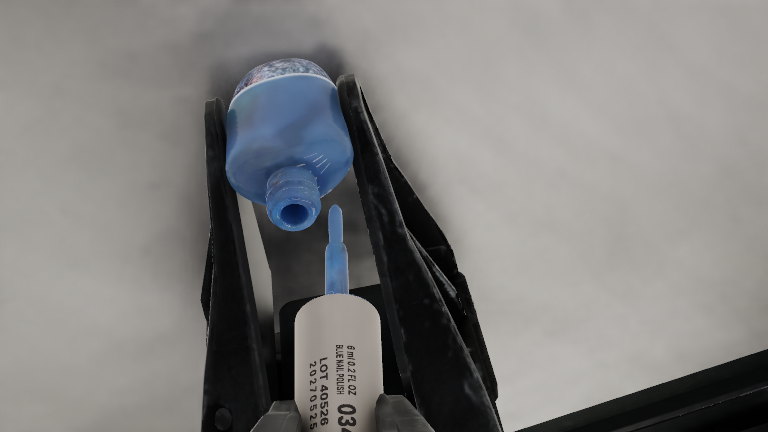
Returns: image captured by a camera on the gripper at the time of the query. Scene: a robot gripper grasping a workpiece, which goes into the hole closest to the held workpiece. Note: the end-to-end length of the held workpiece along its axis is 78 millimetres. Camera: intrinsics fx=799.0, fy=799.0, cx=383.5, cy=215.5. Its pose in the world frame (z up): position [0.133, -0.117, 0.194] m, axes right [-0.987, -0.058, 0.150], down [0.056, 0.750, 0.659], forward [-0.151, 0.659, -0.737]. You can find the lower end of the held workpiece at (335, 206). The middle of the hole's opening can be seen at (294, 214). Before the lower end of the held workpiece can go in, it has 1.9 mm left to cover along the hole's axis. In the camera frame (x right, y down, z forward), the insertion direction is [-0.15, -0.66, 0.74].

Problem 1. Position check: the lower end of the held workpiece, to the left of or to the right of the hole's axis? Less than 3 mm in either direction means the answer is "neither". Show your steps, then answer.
Leading end at (335, 206), hole at (294, 214)
Gap along the axis ≈ 1.9 mm
Pushed straight in, it lands at (334, 201)
Its miss has a component of 41.3 px to the right
Scale that way ≈ 4.37 px/mm
Offset = 41.3 / 4.37 = 9.5 mm
Answer: Right

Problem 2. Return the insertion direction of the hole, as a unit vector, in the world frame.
[0.00, 0.00, -1.00]

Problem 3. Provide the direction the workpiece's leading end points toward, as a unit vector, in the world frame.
[-0.09, -0.01, -1.00]

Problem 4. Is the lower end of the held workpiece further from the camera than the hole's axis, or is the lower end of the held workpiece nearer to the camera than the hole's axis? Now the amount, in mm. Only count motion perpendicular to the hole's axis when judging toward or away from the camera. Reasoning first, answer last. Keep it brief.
Leading end at (335, 206), hole at (294, 214)
Gap along the axis ≈ 1.9 mm
Pushed straight in, it lands at (334, 201)
Its miss has a component of 8.0 px nearer to the camera
Scale that way ≈ 3.28 px/mm
Offset = 8.0 / 3.28 = 2.4 mm
Answer: 2.4 mm nearer

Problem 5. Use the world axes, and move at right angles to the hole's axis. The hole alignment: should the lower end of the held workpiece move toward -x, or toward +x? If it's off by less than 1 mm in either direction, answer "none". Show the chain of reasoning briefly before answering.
Move to the right ≈ -9.5 mm, along [-1.00, -0.10, 0.00]
Move further from the camera ≈ 2.4 mm, along [-0.10, 1.00, 0.00]
x: -9.5 × -1.0 + 2.4 × -0.1 = 9.3 mm
Answer: +x

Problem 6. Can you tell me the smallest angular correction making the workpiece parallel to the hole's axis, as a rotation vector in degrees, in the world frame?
[0, -5, 0]

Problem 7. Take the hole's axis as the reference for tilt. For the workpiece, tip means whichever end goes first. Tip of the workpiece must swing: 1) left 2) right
1

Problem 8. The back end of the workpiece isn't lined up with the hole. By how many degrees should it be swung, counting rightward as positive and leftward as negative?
+5°

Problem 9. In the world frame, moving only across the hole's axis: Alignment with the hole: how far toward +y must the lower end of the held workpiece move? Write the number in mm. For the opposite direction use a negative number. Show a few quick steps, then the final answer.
Move to the right ≈ -9.5 mm, along [-1.00, -0.10, 0.00]
Move further from the camera ≈ 2.4 mm, along [-0.10, 1.00, 0.00]
y: -9.5 × -0.1 + 2.4 × 1.0 = 3.4 mm
Answer: 3.4

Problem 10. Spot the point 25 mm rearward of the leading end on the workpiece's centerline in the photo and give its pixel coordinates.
(336, 287)

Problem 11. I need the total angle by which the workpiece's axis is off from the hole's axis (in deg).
5
